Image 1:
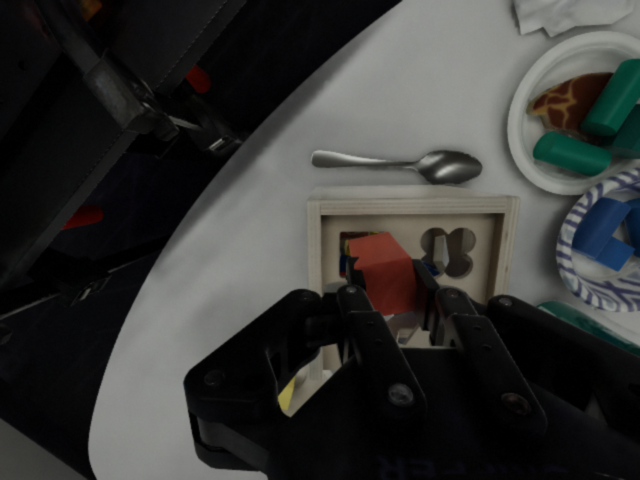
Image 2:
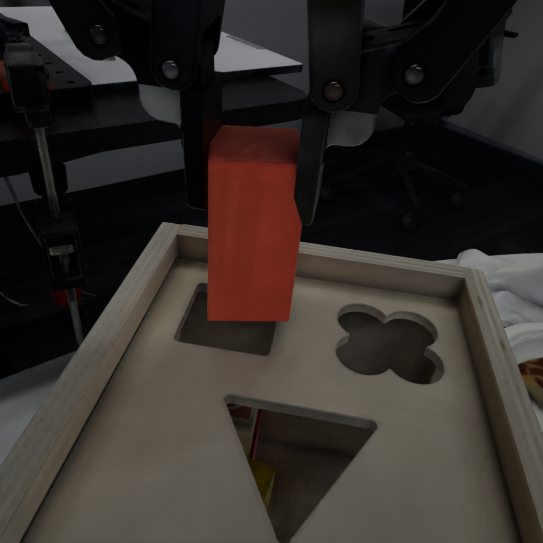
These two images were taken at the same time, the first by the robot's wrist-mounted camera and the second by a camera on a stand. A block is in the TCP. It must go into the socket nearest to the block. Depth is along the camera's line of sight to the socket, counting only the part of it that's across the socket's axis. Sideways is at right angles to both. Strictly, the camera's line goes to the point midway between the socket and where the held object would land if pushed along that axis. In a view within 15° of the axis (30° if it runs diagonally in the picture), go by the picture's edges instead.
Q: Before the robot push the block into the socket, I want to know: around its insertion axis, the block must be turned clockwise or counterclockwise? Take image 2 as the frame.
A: Clockwise

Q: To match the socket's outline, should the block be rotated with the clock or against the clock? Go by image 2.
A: with

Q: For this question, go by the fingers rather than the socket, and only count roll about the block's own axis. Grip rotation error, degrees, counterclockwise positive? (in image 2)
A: +15°

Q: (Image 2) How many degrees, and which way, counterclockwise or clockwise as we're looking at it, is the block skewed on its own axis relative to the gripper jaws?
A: 15 degrees counterclockwise

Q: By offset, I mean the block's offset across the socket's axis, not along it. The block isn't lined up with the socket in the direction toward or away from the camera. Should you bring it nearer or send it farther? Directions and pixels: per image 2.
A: Nearer

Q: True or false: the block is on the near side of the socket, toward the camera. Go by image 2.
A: False

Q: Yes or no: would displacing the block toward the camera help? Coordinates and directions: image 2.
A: Yes

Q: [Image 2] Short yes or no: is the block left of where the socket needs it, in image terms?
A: No

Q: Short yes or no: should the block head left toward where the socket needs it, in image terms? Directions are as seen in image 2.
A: Yes

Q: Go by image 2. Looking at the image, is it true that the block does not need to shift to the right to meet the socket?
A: Yes
